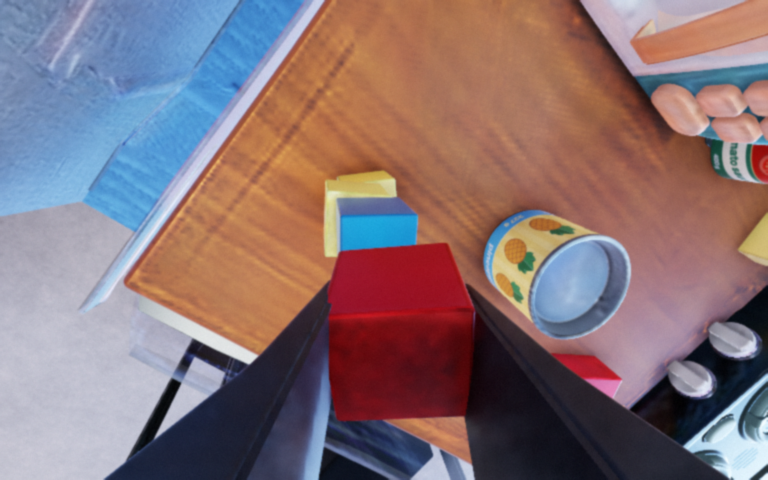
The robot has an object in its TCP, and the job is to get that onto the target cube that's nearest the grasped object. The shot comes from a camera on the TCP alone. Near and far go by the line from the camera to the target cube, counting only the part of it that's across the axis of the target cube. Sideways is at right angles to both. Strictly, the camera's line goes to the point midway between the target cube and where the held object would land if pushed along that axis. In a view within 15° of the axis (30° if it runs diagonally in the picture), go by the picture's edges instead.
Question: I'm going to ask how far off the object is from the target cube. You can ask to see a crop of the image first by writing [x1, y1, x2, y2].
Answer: [240, 170, 500, 430]
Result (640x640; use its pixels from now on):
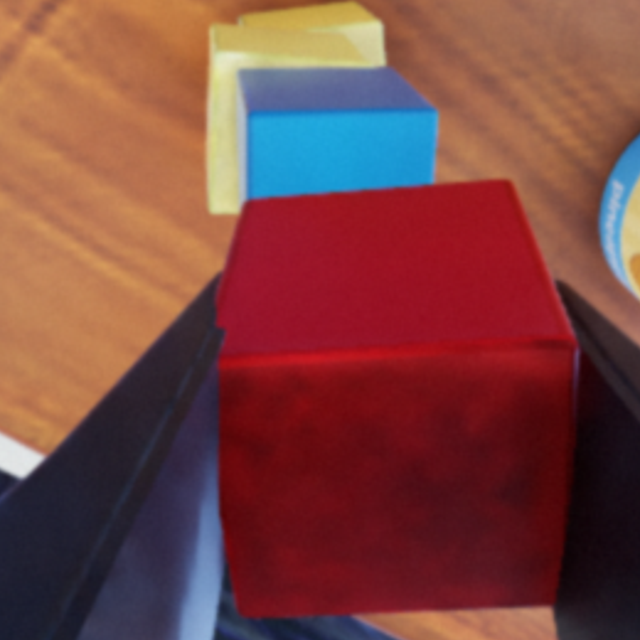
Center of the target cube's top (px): (342, 202)
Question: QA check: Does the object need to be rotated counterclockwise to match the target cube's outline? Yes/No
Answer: No
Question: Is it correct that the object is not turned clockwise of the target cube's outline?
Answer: Yes
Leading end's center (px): (384, 300)
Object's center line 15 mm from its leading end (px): (389, 385)
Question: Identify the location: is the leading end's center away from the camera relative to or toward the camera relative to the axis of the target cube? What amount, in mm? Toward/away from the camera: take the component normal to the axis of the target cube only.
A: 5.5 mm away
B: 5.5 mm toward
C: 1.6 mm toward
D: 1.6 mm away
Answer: C
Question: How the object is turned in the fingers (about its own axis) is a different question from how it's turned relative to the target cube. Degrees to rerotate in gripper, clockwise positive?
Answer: +7°
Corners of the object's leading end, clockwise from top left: (239, 194), (517, 175), (515, 393), (270, 408)
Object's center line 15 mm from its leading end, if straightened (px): (418, 374)
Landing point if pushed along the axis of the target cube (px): (335, 194)
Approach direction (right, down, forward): [-0.19, -0.34, 0.92]
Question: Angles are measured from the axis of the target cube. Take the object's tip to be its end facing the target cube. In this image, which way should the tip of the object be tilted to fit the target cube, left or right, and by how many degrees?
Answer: Left, 12 degrees
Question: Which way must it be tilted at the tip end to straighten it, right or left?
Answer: left
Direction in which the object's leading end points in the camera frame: [0.00, -0.42, 0.91]
